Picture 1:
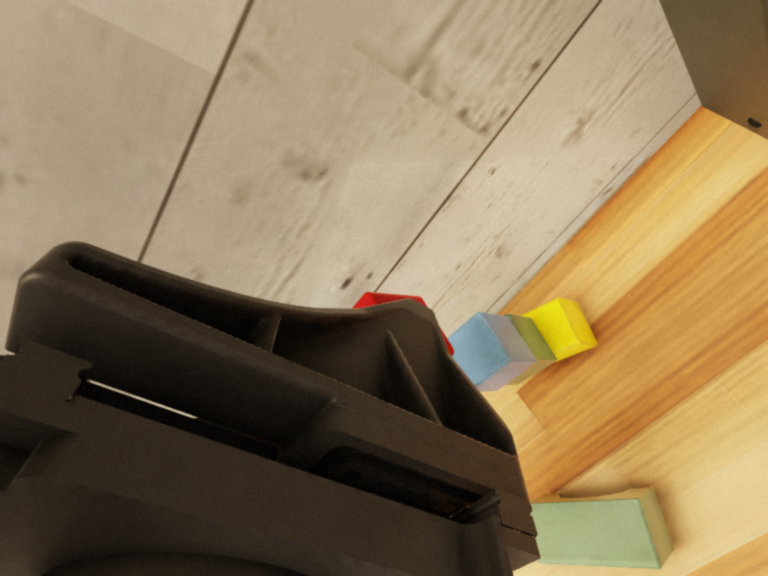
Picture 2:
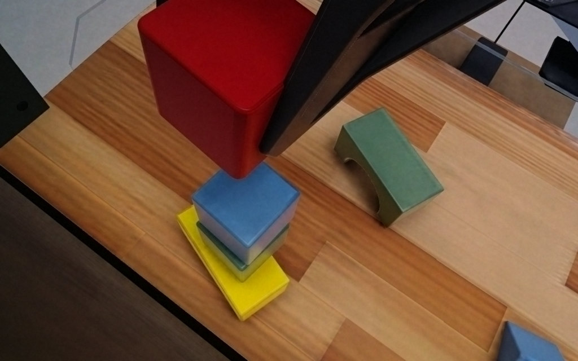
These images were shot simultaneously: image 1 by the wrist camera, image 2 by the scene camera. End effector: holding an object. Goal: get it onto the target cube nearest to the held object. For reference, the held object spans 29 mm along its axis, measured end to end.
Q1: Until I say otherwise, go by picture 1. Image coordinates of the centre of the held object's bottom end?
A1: (415, 344)
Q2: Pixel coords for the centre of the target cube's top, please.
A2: (472, 351)
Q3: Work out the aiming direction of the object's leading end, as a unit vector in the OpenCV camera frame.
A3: [0.70, 0.07, 0.71]
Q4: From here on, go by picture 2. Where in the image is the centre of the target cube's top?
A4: (246, 194)
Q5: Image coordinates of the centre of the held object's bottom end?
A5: (236, 112)
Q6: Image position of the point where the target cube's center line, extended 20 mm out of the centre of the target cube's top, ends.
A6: (246, 170)
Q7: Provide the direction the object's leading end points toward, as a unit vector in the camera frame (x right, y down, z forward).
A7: [-0.16, 0.41, 0.90]
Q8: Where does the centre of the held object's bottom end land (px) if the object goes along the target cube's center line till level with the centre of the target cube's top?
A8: (239, 185)
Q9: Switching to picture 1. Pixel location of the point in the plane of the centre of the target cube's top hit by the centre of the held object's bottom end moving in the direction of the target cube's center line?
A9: (479, 348)
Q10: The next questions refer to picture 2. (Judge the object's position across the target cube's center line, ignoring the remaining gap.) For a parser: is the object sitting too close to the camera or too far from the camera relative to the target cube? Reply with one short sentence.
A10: It is too far from the camera.
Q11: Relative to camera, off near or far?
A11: Far
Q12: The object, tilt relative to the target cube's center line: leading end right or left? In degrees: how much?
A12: left, 4°
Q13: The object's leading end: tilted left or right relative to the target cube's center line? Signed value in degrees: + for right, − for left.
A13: -4
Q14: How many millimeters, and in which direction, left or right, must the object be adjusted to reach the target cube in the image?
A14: 2 mm, right
